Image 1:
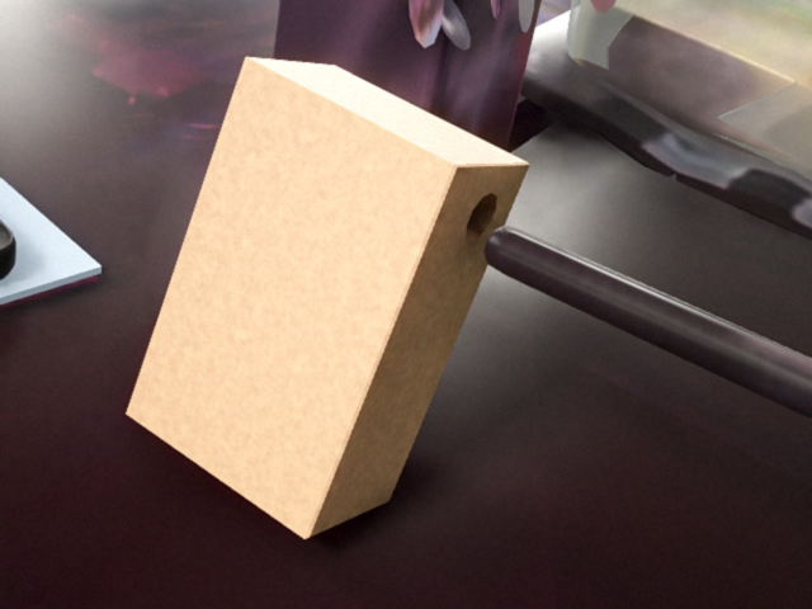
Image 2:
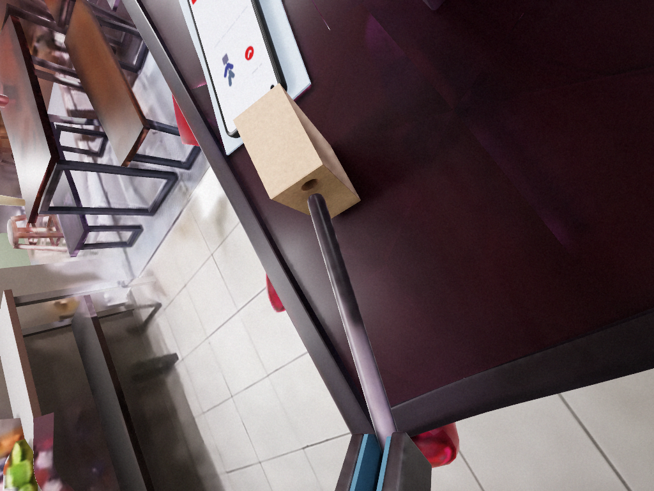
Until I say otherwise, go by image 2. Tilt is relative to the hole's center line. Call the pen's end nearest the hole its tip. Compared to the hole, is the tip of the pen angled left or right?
Right.
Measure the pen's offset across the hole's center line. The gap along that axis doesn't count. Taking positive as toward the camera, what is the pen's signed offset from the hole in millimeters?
-3.2 mm
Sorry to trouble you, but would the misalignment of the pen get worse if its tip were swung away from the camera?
Yes
